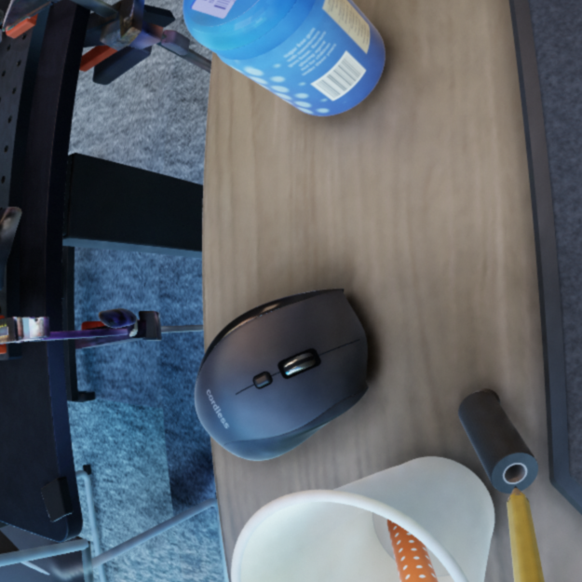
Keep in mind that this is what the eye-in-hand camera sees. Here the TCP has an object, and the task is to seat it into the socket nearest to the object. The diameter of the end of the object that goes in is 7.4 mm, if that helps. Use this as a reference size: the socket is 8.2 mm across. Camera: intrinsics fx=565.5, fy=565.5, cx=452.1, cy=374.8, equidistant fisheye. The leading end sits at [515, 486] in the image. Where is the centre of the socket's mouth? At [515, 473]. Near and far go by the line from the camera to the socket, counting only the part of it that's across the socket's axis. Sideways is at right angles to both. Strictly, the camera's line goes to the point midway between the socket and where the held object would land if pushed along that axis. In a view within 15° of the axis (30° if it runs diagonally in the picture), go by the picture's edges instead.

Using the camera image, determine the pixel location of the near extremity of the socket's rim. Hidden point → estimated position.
[510, 466]
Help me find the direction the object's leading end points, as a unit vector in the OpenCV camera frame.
[0.05, -0.16, 0.99]
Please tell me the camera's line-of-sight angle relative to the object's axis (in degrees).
21 degrees
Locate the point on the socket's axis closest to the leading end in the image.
[522, 485]
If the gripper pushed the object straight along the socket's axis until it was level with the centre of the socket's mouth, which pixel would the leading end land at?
[508, 474]
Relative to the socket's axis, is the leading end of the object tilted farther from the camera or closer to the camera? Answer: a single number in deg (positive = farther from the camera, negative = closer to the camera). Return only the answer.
22
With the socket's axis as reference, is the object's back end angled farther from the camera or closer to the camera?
closer
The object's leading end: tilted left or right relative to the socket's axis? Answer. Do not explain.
right
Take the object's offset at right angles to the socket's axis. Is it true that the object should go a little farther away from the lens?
Yes
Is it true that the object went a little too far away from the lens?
No
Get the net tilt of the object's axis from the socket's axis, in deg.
23 degrees
